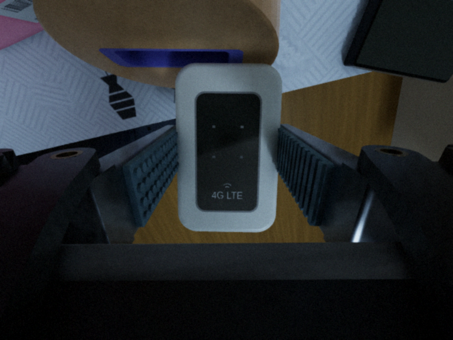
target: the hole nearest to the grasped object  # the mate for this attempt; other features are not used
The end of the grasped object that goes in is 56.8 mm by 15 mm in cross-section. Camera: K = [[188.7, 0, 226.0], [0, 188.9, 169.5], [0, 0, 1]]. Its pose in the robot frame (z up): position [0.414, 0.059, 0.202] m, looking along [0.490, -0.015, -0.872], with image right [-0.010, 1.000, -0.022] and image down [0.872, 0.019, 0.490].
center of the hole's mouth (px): (175, 59)
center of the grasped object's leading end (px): (228, 67)
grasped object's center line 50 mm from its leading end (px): (227, 158)
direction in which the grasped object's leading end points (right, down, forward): [0.01, -0.99, -0.13]
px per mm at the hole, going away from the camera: 0.9
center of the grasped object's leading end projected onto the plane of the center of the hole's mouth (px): (228, 59)
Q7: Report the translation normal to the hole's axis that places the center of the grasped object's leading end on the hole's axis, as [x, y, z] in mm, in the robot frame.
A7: [0.0, -29.2, -0.1]
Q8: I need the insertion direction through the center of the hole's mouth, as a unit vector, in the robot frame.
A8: [-0.92, 0.00, -0.39]
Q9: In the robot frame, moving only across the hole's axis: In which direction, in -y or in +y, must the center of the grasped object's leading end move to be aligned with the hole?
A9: -y
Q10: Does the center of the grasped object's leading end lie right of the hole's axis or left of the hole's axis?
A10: right
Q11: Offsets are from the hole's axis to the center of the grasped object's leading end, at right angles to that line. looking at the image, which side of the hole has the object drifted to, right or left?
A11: right
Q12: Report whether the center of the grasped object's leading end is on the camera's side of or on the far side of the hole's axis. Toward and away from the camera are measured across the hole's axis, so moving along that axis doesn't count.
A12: camera's side
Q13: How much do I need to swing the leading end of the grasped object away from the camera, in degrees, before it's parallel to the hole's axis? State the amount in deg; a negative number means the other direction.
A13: 1
